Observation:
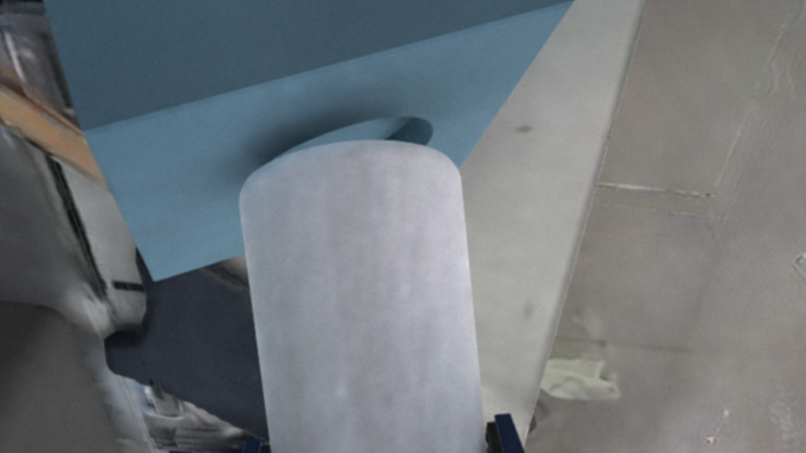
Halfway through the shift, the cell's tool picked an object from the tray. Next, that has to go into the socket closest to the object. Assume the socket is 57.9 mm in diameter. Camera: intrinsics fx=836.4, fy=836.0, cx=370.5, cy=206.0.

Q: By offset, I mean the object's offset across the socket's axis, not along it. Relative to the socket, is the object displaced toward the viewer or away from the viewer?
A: Toward the viewer
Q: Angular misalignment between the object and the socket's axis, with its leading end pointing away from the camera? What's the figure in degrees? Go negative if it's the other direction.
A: 5
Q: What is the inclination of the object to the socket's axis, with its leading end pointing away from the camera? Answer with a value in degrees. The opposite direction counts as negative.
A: 5
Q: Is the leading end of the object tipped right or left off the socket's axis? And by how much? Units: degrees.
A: Right, 13°
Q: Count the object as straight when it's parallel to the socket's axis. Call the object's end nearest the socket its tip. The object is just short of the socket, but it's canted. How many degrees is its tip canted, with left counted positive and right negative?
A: -13°
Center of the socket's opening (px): [338, 165]
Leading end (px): [348, 178]
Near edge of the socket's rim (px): [325, 133]
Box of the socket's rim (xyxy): [240, 116, 433, 208]
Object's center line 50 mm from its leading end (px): [371, 376]
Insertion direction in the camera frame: [-0.34, -0.91, 0.24]
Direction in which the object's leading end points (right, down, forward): [-0.11, -0.94, 0.32]
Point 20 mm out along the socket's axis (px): [362, 229]
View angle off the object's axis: 69°
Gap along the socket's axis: 11.7 mm
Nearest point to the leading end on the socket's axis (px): [352, 202]
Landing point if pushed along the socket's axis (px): [333, 137]
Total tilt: 14°
